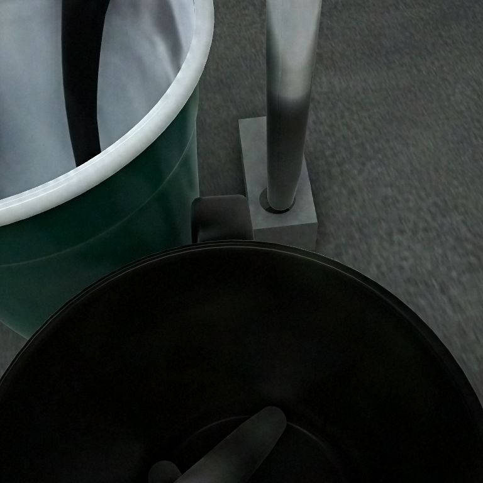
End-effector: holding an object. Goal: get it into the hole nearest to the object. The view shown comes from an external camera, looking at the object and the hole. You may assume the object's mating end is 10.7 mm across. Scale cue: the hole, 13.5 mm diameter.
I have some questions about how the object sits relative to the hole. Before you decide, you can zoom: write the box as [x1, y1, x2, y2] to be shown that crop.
[230, 120, 360, 250]
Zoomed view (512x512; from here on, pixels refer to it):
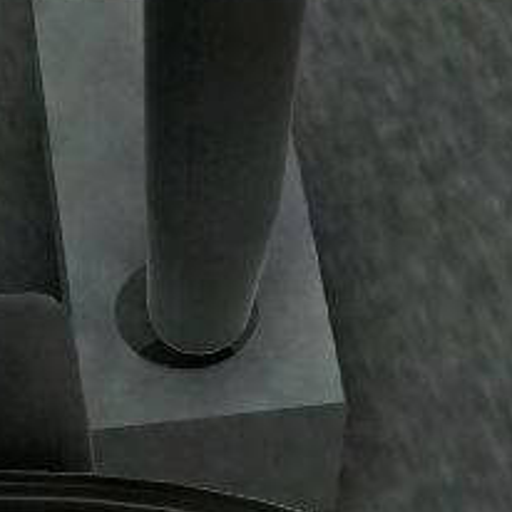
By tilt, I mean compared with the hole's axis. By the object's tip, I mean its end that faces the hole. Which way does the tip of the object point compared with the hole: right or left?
Left
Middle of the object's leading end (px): x=197, y=317
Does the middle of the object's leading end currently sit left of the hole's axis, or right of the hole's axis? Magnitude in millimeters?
Right, 1.1 mm
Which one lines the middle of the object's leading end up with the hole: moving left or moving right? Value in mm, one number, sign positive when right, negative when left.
-1.1
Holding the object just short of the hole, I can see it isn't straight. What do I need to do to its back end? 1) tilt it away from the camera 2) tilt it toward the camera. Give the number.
1
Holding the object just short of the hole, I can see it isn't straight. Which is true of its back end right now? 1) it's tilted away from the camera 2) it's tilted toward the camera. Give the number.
2
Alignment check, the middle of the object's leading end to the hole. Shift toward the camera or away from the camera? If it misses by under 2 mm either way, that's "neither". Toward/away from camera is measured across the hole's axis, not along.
Away
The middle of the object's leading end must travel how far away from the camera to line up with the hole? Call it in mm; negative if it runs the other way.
2.5
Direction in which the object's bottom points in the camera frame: [0.01, 0.41, 0.91]
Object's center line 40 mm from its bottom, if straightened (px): x=201, y=29
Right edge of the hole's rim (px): x=258, y=311
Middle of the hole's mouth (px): x=186, y=310
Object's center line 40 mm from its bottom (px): x=226, y=72
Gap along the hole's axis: 2.6 mm
